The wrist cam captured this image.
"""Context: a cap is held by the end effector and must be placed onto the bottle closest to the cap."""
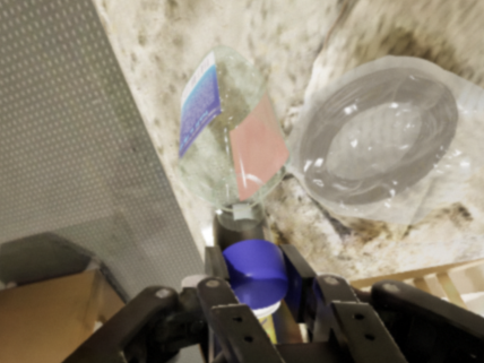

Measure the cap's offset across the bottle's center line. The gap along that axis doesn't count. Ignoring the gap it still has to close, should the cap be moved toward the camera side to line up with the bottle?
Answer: Yes
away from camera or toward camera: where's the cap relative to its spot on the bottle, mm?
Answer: away from camera, 2.1 mm
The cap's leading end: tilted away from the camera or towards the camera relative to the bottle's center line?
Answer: Towards
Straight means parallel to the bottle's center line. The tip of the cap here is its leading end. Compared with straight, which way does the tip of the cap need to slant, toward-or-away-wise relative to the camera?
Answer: Away from the camera
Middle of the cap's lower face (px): (249, 260)
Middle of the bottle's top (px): (241, 214)
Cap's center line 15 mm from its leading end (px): (254, 286)
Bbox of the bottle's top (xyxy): [217, 195, 265, 231]
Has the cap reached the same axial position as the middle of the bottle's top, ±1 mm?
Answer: No
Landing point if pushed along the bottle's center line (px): (242, 216)
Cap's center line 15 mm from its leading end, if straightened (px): (253, 285)
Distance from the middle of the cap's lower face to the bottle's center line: 0.22 cm
